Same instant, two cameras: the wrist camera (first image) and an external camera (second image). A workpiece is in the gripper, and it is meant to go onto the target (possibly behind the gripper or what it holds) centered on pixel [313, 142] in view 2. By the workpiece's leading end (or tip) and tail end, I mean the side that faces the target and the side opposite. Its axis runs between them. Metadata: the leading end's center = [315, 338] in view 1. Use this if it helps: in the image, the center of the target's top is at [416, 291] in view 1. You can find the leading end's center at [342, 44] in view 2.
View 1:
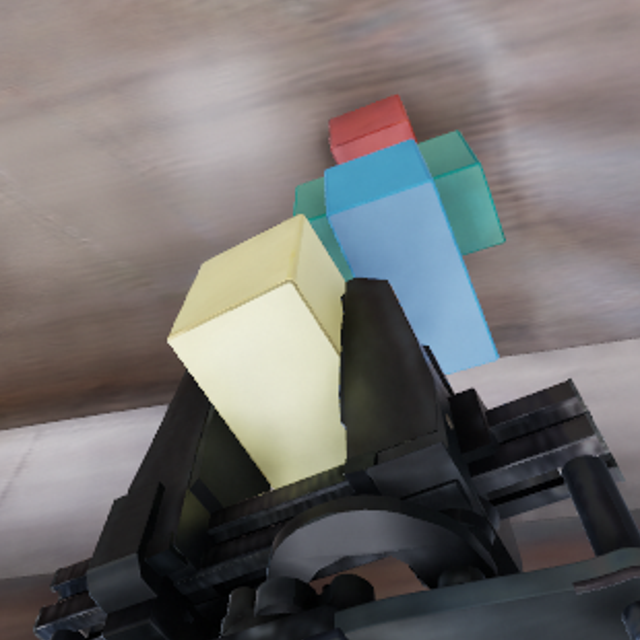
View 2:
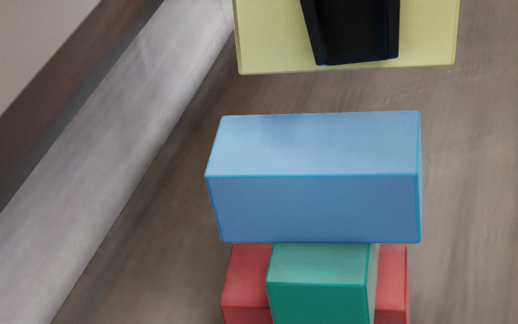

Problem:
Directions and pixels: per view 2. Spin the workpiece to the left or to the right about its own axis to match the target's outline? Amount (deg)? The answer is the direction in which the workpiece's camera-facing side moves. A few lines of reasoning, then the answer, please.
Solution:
Across its leading end, its midline runs from [240, 49] to [447, 39]
Matched to the target, that would run from [241, 42] to [448, 47]
So it's rolled about 8° to the right
Answer: 8° left
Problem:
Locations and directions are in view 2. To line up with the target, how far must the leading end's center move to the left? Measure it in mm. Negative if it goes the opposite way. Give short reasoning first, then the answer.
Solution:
Leading end at [342, 44], target at [313, 142]
Gap along the axis ≈ 16.2 mm
Pushed straight on, it lands at [347, 89]
Its miss has a component of 40.6 px to the right
Scale that way ≈ 3.36 px/mm
Offset = 40.6 / 3.36 = 12.1 mm
Answer: 12.1
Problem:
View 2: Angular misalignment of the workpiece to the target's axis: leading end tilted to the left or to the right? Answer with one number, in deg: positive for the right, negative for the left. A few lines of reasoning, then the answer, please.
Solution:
Leading end at [342, 44]
10 mm back along its center line: [342, 15]
If it were straight, that would be at [339, 15]
The difference has a component of 2.9 px to the right
At about 3.49 px/mm, that's 2.9 / 3.49 = 0.8 mm
Its tail end leans asin(0.8 / 10) = 5° that way, so its leading end points to the left
Answer: -5
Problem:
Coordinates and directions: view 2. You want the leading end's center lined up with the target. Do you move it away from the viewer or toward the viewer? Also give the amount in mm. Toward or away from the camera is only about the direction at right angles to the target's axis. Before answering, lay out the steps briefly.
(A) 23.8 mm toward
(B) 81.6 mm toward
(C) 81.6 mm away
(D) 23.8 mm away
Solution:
View 2: leading end at [342, 44], target at [313, 142]
View 1: leading end at [315, 338], target at [416, 291]
Let g be the gap along the axis, d the offset away from view 2's camera, and s the offset to the right in view 2
s ≈ 12.1 mm
In view 2 it looks 27.3 mm out along the axis: 0.78 g + 0.63 d - 0.02 s = 27.3
In view 1 it looks -26.2 mm across the axis (right is positive): -0.96 d - 0.28 s = -26.2
Solving: g = 16.1 mm, d = 23.8 mm
Answer: A
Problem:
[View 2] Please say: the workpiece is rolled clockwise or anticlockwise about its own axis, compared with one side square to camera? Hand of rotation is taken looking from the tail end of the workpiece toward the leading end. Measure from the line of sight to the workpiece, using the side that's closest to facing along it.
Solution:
anticlockwise
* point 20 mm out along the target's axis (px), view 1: [430, 344]
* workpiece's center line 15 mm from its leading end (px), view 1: [312, 381]
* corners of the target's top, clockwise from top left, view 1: [323, 214], [433, 176], [502, 361], [402, 389]
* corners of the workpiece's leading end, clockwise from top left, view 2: [241, 24], [440, 15], [454, 67], [238, 76]
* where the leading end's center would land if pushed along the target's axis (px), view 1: [316, 296]
